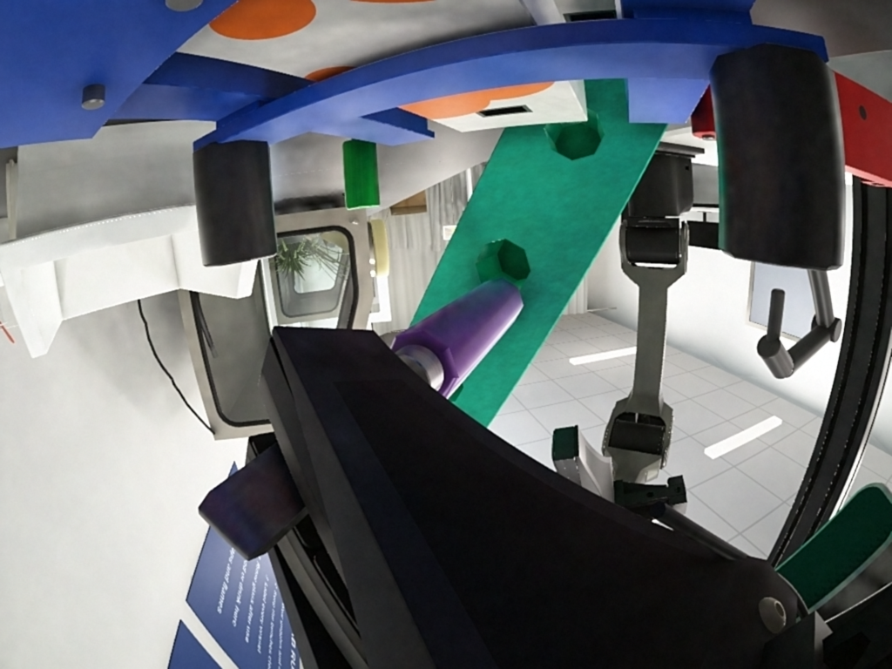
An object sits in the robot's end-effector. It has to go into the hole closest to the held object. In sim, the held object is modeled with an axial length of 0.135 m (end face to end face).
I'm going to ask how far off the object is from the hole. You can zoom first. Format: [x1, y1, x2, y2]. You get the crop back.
[420, 200, 600, 380]
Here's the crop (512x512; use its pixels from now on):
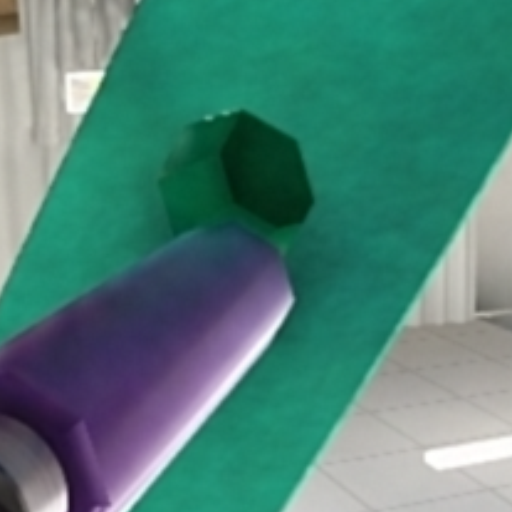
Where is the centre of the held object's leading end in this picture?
[228, 286]
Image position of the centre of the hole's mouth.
[234, 189]
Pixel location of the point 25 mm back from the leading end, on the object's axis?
[177, 330]
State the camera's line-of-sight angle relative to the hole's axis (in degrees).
16
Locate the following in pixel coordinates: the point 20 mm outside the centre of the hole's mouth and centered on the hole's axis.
[196, 211]
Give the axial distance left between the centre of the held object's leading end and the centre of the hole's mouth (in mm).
2.8
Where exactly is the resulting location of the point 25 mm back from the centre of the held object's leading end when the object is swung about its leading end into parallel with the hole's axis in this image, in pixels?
[178, 330]
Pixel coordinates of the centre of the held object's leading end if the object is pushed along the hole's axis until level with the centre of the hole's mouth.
[233, 282]
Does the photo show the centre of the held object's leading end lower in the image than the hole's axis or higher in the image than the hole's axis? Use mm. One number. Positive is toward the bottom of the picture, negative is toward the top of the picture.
13.3
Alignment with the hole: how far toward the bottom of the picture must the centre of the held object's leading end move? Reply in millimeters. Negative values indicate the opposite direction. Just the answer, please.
-13.3
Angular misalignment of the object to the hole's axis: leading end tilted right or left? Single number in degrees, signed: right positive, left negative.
0
